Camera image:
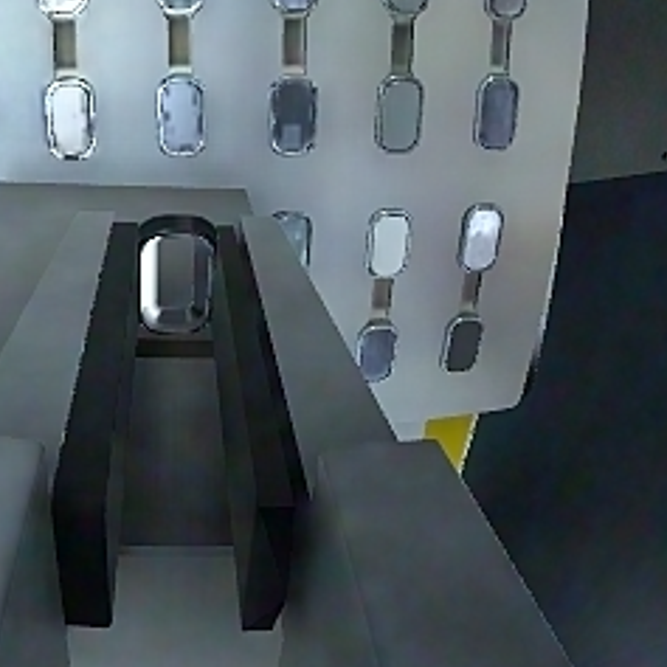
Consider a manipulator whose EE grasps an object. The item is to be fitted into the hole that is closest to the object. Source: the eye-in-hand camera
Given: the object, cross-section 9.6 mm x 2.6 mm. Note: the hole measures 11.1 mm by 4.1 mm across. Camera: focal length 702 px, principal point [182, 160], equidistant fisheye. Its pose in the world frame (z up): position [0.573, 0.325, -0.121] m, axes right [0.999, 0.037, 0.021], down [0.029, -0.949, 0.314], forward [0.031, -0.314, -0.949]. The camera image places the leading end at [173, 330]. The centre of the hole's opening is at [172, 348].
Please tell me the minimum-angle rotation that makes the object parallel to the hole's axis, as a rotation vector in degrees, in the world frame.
[-11, 0, 0]
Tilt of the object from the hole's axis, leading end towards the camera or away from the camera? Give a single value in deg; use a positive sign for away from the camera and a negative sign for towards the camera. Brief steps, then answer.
If it were straight, the object would be seen about 58° from end-on
It's seen about 47° from end-on
Its tail end leans 58 - 47 = 11° towards the camera, so its leading end points away from the camera
So: 11
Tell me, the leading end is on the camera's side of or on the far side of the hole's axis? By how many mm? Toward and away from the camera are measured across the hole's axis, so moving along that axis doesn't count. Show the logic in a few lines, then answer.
Leading end at [173, 330], hole at [172, 348]
Gap along the axis ≈ 1.2 mm
Pushed straight in, it lands at [173, 338]
Its miss has a component of 10.1 px away from the camera
Scale that way ≈ 4.58 px/mm
Offset = 10.1 / 4.58 = 2.2 mm
So: Far side, 2.2 mm
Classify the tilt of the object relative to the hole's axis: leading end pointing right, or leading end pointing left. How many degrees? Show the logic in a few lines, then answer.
Leading end at [173, 330]
10 mm back along its center line: [176, 264]
If it were straight, that would be at [176, 255]
The difference has a component of 0.3 px left
At about 8.96 px/mm, that's 0.3 / 8.96 = 0.0 mm
Its tail end leans asin(0.0 / 10) = 0° that way
So: 0°
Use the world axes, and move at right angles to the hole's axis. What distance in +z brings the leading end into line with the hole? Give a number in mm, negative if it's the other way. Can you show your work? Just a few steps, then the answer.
Move right ≈ -0.1 mm, along [1.00, 0.00, 0.03]
Move away from the camera ≈ -2.2 mm, along [0.03, 0.00, -1.00]
z: -0.1 × 0.03 + -2.2 × -1.0 = 2.2 mm
So: 2.2
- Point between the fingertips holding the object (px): [175, 271]
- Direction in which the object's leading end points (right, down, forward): [-0.03, 0.88, 0.48]
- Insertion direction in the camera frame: [-0.04, 0.95, 0.31]
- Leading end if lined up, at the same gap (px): [172, 340]
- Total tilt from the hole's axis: 11°
